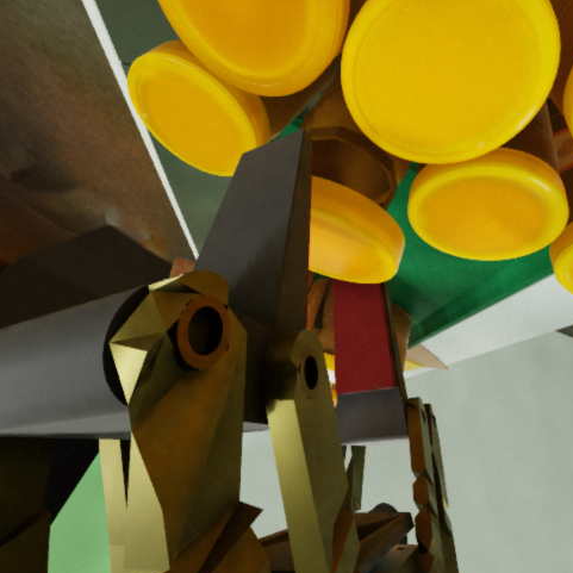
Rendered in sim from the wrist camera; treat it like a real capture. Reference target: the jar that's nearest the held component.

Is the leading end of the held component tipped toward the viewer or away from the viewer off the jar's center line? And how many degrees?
toward, 8.9°
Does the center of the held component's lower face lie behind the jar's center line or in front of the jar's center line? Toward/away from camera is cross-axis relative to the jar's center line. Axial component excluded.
in front
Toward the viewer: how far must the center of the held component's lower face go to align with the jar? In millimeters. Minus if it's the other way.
-6
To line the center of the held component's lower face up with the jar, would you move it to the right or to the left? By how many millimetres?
left, 3 mm
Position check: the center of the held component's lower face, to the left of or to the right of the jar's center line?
right
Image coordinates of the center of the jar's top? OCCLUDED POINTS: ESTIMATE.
[336, 184]
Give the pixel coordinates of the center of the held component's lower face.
[326, 225]
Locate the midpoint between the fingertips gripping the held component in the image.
[324, 206]
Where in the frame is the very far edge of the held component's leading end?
[315, 249]
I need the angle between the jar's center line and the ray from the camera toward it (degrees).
47.9°
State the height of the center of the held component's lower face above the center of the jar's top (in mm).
27 mm
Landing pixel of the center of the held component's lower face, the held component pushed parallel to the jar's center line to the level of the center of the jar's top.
[346, 178]
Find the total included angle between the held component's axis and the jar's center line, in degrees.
8.9°
